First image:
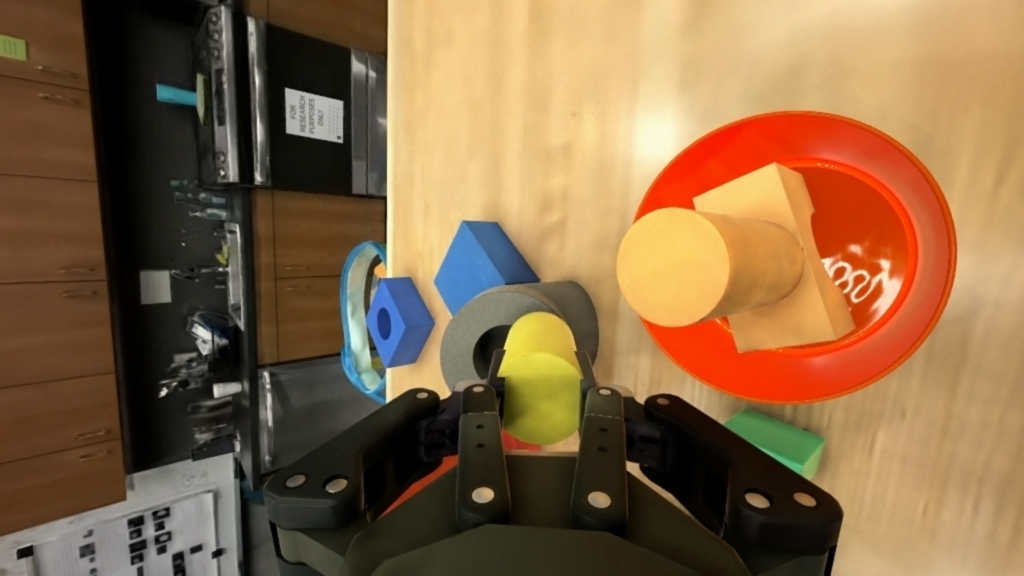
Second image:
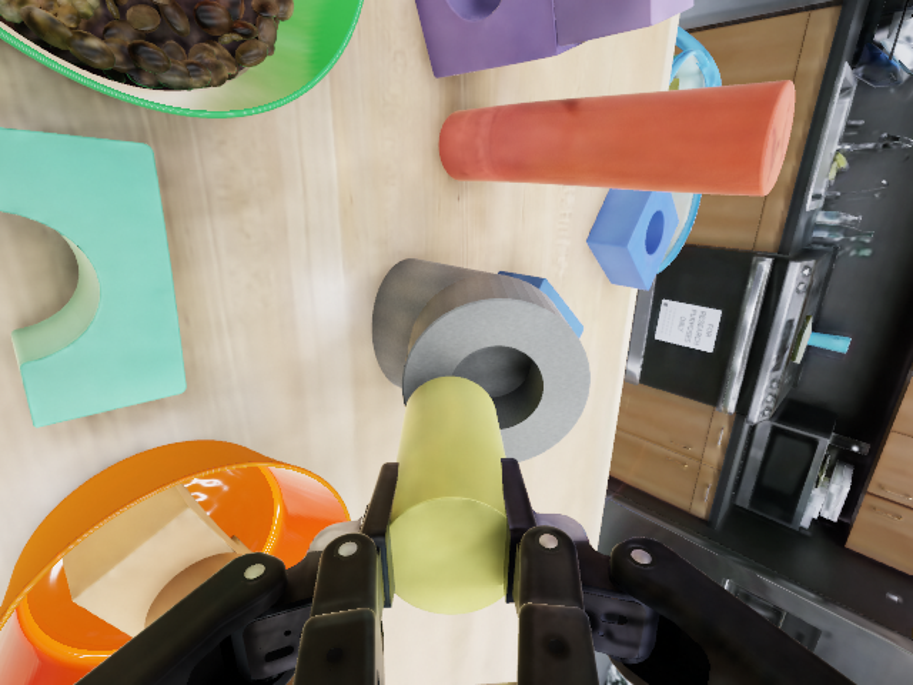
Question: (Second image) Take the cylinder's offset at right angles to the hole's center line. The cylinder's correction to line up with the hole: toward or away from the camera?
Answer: Toward

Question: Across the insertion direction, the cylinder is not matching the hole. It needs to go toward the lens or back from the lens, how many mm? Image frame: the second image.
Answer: Toward the lens, 8.3 mm.

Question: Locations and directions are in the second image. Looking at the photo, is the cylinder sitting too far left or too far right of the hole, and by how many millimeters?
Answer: Too far left, 20.3 mm

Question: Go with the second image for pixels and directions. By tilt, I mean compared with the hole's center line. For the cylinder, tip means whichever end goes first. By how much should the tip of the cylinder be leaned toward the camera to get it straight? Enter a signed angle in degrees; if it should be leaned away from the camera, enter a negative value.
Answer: 3°

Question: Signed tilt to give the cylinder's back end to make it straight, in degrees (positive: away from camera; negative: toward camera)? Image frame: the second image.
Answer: +3°

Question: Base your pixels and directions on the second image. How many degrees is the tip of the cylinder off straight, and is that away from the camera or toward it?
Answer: 3°, away from the camera
